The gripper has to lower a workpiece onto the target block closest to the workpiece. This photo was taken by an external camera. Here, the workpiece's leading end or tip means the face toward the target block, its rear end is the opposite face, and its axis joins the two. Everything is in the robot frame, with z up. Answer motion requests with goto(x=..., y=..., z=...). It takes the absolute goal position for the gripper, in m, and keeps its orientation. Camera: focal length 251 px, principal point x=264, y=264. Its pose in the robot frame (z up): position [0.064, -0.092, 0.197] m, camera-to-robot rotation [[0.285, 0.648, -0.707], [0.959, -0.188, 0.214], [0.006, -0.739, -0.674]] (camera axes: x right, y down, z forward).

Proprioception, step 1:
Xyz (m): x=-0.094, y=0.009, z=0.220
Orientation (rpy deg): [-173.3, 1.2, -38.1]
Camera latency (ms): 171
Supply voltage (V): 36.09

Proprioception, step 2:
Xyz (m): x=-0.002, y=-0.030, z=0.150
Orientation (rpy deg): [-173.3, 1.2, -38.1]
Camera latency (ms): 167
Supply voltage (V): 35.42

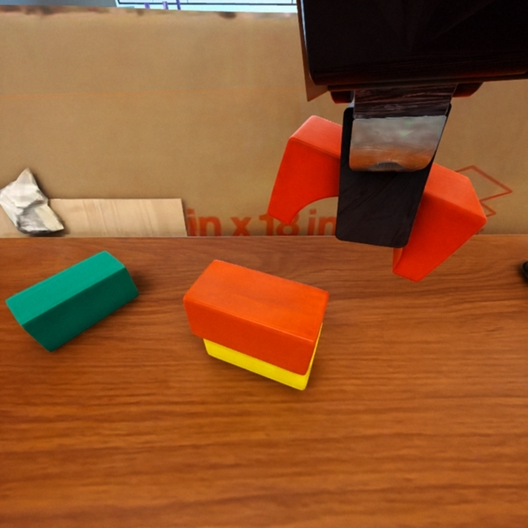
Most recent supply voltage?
35.42 V
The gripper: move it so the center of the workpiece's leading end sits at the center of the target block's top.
goto(x=-0.001, y=-0.067, z=0.122)
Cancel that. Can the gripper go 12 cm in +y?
goto(x=-0.002, y=0.090, z=0.150)
